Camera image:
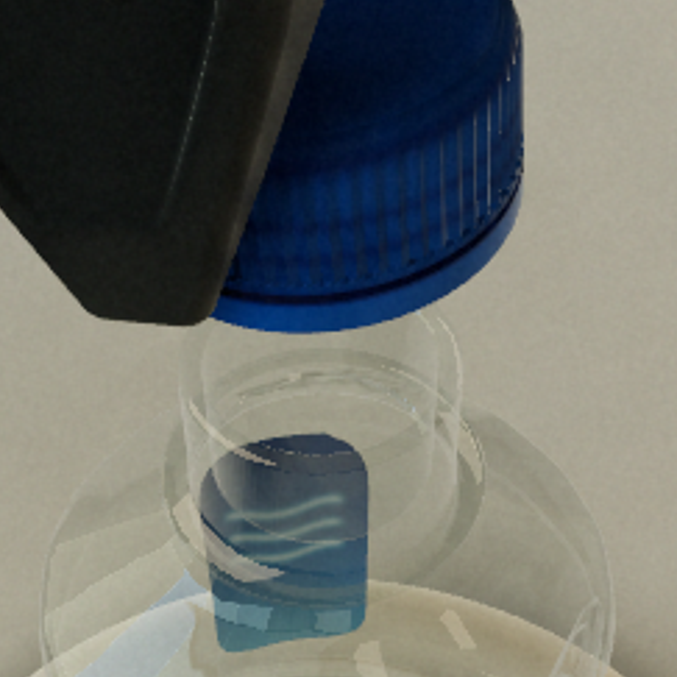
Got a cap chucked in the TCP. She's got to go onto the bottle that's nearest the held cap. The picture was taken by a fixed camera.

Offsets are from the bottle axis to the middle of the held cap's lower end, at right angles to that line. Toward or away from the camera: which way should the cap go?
Away from the camera
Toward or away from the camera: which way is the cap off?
Toward the camera
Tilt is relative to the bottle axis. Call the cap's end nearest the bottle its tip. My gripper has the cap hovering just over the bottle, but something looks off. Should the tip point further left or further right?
Further left.
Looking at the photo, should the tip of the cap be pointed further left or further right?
It should be pointed further left.
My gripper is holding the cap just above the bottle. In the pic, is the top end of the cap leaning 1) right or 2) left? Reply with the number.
2
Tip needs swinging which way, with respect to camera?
Away from the camera.
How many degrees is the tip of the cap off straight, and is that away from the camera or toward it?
2.1°, toward the camera
